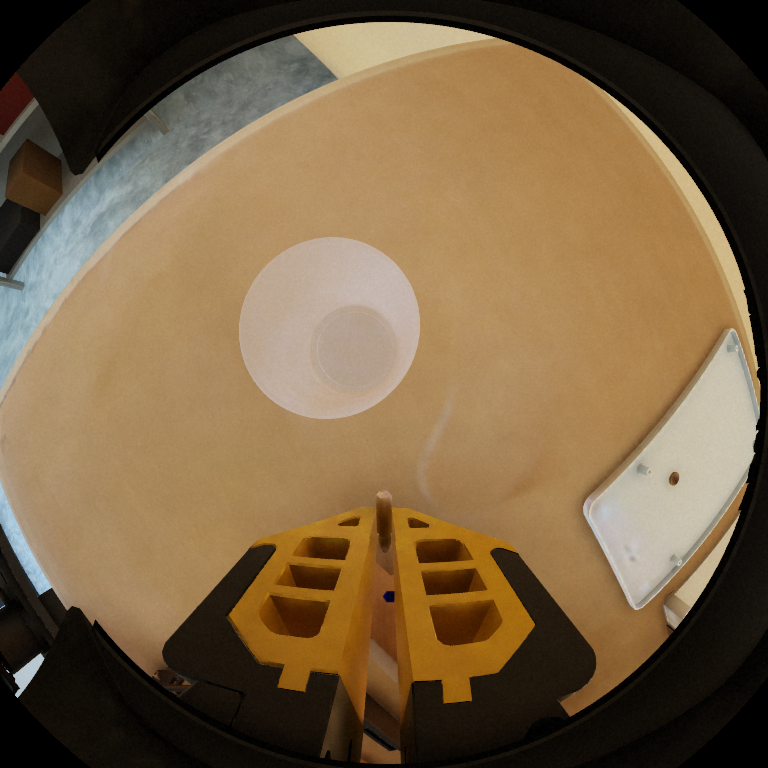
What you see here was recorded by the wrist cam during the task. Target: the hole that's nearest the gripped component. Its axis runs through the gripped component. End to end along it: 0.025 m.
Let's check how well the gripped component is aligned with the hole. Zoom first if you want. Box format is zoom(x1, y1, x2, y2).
zoom(330, 450, 500, 620)
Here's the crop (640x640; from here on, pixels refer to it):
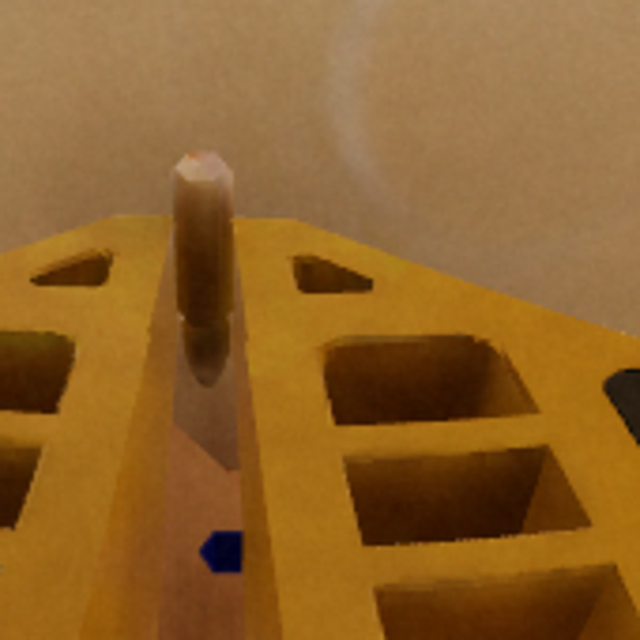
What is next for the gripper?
Move the gripped component 2 mm to the right and 3 mm nearer to the camera. Then push it straight in.
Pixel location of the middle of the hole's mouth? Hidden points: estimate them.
[228, 552]
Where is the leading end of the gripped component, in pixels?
[207, 380]
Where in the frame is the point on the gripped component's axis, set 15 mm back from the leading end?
[204, 262]
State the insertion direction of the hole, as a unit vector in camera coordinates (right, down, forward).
[0.00, 0.92, 0.38]
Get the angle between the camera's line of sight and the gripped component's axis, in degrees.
38
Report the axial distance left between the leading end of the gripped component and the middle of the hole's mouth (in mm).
24
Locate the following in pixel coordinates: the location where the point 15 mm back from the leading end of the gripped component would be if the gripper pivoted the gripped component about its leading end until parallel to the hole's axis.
[208, 260]
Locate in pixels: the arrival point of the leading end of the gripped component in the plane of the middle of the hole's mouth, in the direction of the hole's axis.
[207, 526]
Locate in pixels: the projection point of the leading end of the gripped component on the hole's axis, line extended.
[232, 407]
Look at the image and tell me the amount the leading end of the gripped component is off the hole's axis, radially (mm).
4
